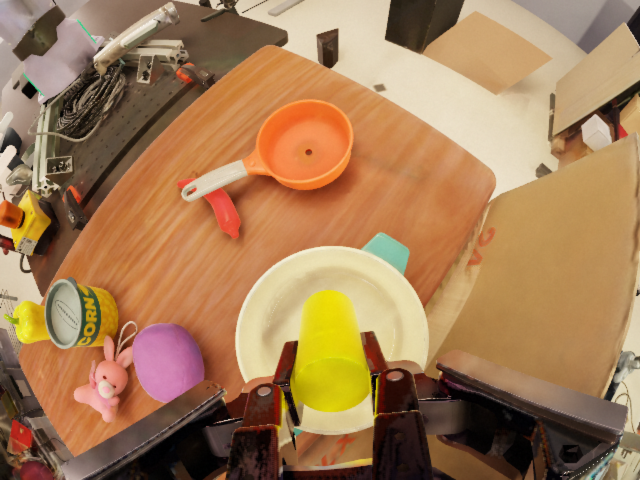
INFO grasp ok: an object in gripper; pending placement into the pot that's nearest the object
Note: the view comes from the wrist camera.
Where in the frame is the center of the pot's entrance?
(332, 343)
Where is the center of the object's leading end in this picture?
(328, 314)
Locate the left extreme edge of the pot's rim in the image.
(238, 340)
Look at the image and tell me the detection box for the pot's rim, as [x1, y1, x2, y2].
[239, 249, 425, 431]
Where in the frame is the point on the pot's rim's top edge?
(331, 249)
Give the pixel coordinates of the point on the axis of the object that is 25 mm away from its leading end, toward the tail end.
(329, 339)
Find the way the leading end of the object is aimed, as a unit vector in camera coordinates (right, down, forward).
[0.00, -0.24, 0.97]
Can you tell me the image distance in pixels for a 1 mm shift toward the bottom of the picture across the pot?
1.6
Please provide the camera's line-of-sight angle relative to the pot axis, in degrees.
6
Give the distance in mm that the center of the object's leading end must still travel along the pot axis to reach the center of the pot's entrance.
Hard to tell when looking along the axis: about 7 to 26 mm. A look from the side would help.
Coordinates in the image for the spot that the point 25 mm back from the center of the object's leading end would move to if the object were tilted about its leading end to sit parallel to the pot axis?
(328, 313)
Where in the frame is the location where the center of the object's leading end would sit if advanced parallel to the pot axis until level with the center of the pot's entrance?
(328, 314)
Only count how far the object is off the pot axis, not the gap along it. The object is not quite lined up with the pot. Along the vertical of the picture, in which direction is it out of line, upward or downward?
Upward
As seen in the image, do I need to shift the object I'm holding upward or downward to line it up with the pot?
downward
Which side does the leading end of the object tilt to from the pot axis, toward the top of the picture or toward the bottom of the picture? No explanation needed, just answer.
up
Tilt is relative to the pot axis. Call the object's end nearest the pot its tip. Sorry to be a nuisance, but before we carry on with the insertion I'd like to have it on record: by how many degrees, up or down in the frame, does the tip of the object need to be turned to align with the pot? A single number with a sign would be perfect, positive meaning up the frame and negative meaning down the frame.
-29°
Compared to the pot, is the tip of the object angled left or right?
Left.
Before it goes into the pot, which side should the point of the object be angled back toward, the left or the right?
It should be angled back toward the right.
